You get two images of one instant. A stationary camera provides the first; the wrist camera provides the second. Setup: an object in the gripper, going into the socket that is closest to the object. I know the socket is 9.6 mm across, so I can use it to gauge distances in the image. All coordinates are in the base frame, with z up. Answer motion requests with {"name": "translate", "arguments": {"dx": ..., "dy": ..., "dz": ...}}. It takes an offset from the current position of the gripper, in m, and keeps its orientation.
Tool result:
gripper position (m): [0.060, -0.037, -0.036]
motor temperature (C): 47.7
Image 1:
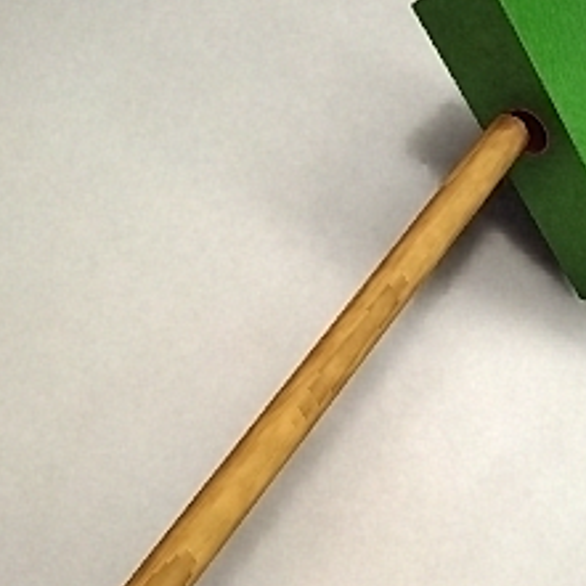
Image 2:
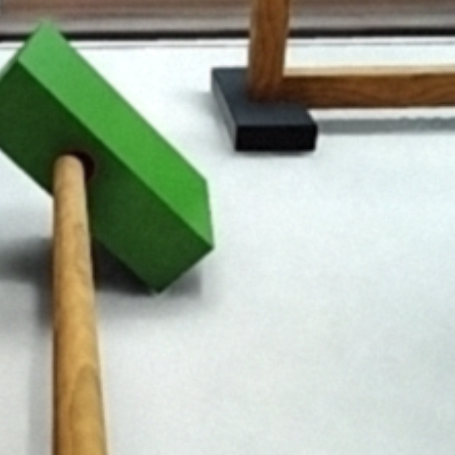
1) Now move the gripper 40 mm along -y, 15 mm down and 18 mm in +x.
{"name": "translate", "arguments": {"dx": 0.018, "dy": -0.040, "dz": -0.015}}
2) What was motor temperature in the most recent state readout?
47.7 C
